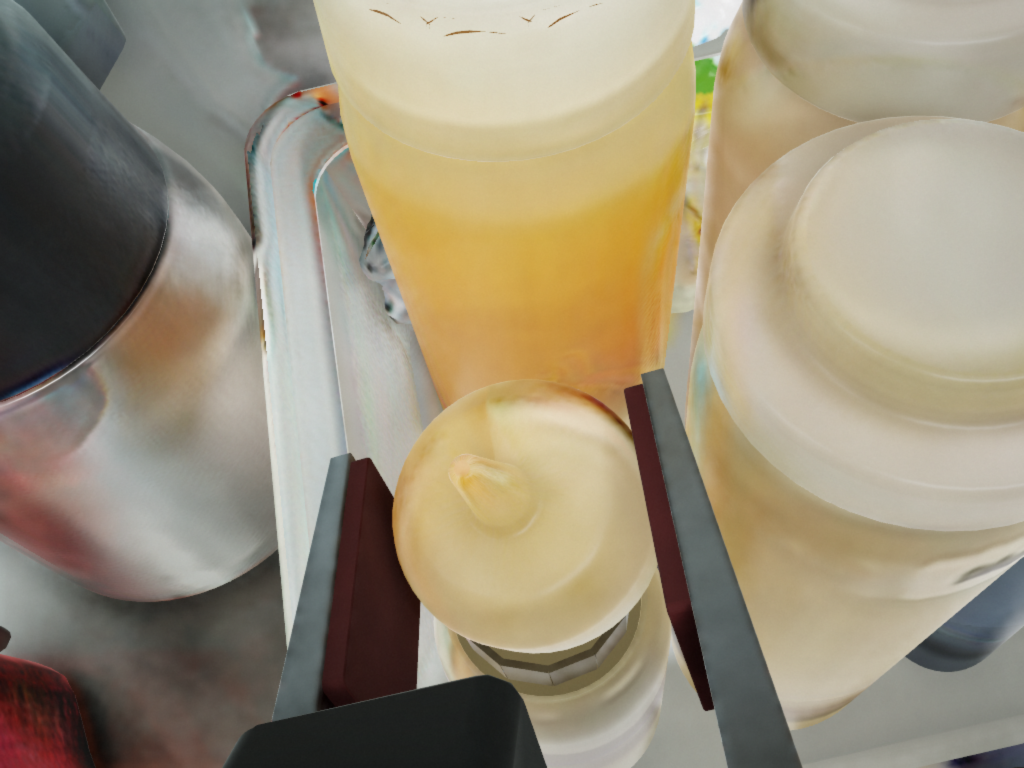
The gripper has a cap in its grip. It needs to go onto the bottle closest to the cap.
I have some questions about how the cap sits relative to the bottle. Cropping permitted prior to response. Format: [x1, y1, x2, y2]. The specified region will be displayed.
[350, 298, 820, 768]
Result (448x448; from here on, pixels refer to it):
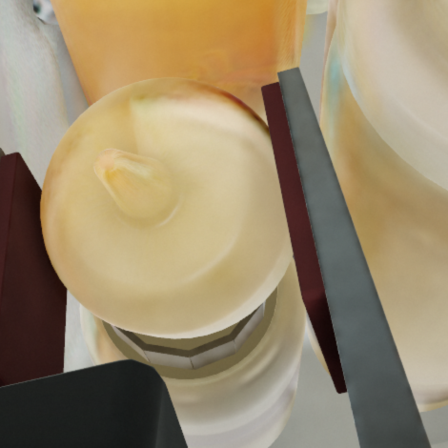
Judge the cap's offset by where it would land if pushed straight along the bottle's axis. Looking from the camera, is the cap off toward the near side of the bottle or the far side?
Near side
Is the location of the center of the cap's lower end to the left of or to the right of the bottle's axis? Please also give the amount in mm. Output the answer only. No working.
2.8 mm right
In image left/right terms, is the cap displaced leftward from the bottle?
No
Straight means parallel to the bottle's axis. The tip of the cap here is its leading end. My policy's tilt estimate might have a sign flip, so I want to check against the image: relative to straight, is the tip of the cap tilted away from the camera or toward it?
The tip is tilted away from the camera.
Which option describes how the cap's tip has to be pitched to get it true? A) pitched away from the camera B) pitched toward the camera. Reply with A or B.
B
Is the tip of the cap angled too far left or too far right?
Too far right
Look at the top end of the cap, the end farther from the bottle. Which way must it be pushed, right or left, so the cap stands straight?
Right
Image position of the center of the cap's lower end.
(179, 213)
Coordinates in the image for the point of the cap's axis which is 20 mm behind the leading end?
(148, 192)
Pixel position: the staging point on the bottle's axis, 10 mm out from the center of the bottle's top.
(175, 253)
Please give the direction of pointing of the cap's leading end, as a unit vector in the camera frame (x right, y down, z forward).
[0.26, 0.30, 0.92]
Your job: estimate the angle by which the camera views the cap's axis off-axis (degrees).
17
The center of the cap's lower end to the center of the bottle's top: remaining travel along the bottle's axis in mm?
35.0 mm
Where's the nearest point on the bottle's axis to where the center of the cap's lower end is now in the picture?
(162, 210)
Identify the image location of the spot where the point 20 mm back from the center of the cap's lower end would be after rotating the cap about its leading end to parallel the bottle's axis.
(167, 170)
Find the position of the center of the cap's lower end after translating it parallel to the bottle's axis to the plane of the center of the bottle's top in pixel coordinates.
(195, 270)
